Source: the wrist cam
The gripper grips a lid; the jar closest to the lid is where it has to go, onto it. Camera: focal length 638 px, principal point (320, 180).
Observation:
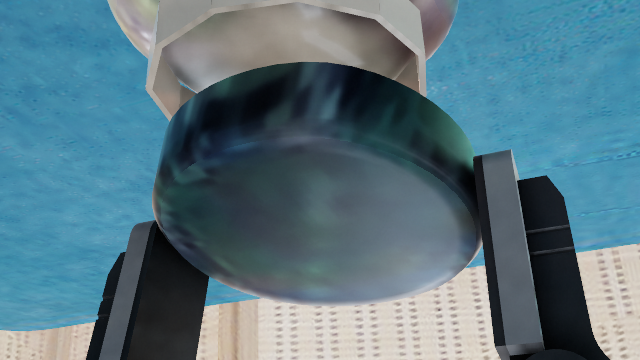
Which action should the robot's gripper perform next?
Swing the lid's rear end 4° right and 10° farther from the camera, pivoting on its leading end. Shift the lid 6.6 mm left and 3.0 mm closer to the camera. Then guide it straight on.

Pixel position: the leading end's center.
(322, 178)

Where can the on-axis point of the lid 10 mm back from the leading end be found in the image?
(320, 218)

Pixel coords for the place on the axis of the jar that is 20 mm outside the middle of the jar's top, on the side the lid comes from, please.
(290, 174)

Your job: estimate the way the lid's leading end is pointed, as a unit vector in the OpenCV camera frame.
[0.04, -0.81, 0.58]

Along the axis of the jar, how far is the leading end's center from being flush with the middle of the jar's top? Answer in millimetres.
19.6 mm

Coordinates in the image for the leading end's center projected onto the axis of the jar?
(290, 173)

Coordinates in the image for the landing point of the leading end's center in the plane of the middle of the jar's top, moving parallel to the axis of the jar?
(319, 99)
